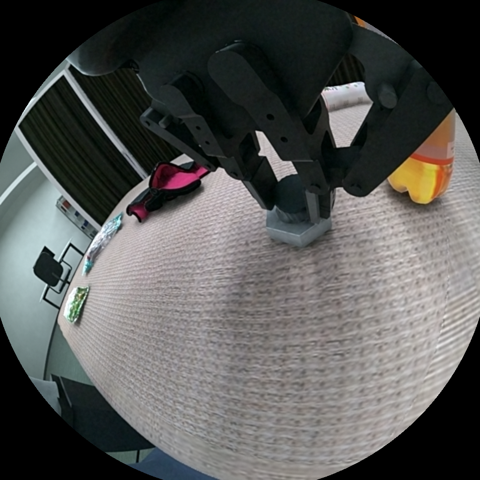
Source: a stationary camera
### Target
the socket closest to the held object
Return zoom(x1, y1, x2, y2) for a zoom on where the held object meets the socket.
zoom(240, 150, 340, 250)
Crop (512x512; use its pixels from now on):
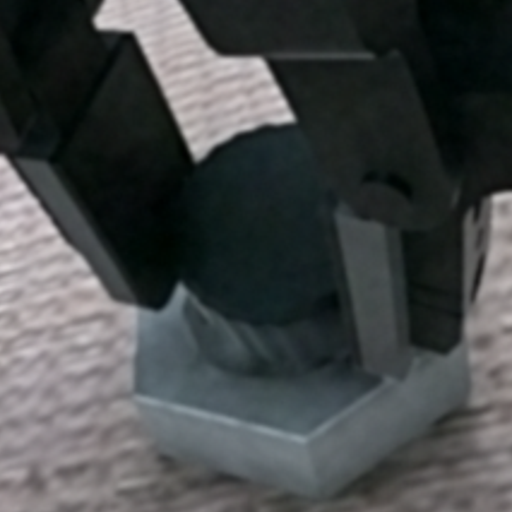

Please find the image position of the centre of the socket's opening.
[286, 294]

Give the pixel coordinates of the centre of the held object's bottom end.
[296, 261]

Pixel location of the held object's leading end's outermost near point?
[329, 356]

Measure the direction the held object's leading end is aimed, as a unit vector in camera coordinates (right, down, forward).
[0.50, 0.21, 0.84]

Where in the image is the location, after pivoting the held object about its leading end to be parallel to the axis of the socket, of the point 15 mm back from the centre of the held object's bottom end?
[271, 179]

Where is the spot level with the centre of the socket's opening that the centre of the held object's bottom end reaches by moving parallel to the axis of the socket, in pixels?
[308, 300]

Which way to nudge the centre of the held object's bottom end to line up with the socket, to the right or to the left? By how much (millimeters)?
left, 3.0 mm

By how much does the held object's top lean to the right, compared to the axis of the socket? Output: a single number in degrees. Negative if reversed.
-5

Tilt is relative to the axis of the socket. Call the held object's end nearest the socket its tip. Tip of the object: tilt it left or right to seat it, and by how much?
Left by 5°

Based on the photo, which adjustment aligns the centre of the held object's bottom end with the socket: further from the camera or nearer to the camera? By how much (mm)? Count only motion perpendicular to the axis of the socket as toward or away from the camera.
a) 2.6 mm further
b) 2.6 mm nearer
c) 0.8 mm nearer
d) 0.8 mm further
a

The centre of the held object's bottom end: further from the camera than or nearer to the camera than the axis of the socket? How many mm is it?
nearer, 2.6 mm

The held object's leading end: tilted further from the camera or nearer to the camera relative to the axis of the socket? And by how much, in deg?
further, 24°

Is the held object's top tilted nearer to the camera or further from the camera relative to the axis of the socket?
nearer
